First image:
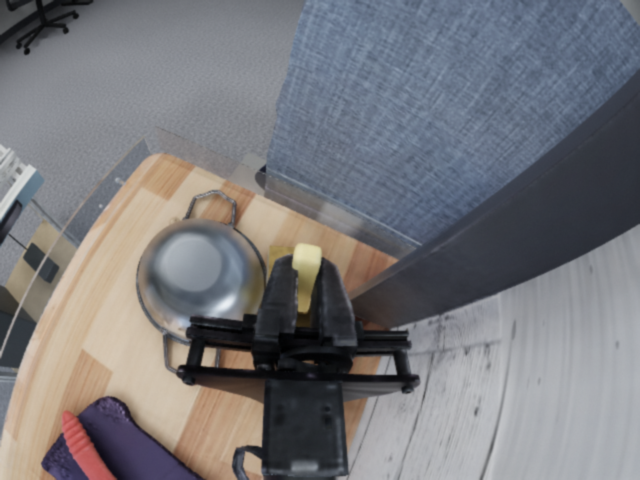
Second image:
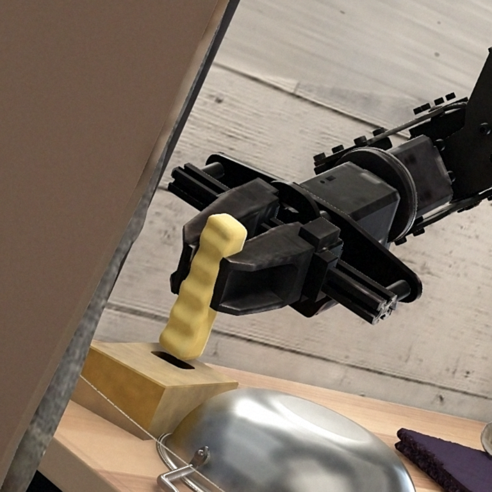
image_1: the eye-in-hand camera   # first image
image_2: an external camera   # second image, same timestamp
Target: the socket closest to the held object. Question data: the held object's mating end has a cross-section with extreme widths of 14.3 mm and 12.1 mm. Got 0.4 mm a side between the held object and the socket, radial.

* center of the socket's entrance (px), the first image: [297, 304]
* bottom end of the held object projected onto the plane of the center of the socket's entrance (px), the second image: [174, 360]
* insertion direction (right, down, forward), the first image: [-0.26, 0.41, 0.87]
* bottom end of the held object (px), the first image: [298, 304]
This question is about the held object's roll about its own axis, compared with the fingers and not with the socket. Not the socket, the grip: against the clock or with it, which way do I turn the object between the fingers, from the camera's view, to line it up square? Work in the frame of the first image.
against
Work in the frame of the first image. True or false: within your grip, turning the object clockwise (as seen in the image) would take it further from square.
True
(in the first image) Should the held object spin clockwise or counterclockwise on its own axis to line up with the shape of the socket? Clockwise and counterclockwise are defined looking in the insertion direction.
counterclockwise
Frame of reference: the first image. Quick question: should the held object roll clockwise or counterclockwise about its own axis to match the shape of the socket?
counterclockwise
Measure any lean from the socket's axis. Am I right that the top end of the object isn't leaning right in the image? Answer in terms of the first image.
Yes
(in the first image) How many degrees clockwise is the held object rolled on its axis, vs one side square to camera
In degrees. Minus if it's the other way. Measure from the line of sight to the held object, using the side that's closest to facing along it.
-2.2
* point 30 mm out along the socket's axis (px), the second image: [205, 283]
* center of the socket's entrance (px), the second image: [172, 360]
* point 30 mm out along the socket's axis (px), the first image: [307, 293]
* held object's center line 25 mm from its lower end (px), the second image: [201, 292]
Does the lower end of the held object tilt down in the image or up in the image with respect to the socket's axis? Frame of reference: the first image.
down
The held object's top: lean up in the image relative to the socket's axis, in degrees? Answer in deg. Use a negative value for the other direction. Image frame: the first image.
15.0
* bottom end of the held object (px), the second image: [178, 351]
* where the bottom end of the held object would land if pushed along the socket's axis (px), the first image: [297, 305]
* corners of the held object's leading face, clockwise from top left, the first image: [288, 295], [309, 298], [307, 314], [286, 310]
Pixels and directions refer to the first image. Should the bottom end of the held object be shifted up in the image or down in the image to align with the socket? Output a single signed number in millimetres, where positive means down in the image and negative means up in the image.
-0.9
